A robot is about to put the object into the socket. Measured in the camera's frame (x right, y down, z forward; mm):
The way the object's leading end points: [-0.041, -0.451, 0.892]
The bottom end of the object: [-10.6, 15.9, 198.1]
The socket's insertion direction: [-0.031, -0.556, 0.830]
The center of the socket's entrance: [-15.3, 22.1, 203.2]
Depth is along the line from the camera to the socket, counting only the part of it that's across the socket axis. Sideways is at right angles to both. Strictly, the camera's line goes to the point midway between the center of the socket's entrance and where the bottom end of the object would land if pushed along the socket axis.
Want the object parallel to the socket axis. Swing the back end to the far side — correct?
yes
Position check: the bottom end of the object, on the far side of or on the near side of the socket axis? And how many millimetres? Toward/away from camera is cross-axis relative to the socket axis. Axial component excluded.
near side, 8.3 mm
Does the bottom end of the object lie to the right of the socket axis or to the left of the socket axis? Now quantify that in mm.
right, 4.2 mm
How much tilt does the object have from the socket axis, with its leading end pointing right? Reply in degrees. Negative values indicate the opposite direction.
-0.2
